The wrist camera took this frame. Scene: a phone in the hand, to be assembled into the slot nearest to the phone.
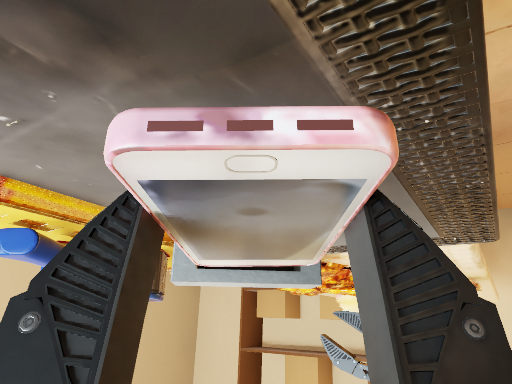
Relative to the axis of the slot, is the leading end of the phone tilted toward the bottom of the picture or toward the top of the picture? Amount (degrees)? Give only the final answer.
Down, 2.5°
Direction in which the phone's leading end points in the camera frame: [0.01, 0.37, 0.93]
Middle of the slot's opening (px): [249, 259]
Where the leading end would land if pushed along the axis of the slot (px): [250, 266]
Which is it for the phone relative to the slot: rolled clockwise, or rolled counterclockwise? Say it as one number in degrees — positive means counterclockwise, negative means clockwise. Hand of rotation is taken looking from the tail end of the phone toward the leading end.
0.9
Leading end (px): [256, 257]
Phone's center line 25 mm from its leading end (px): [255, 247]
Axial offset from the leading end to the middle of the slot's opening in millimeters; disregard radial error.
Can't tell exactly from nearly end-on: probably 31 to 57 mm. A side view would help.
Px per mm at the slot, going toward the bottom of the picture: 1.5
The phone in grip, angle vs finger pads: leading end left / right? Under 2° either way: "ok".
ok
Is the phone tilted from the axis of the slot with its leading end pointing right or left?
Right
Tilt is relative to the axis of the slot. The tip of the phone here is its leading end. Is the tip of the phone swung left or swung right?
It's swung right.
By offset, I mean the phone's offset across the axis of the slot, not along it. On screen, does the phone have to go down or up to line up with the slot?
Up
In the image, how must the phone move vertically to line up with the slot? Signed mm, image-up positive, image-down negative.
+4.1 mm
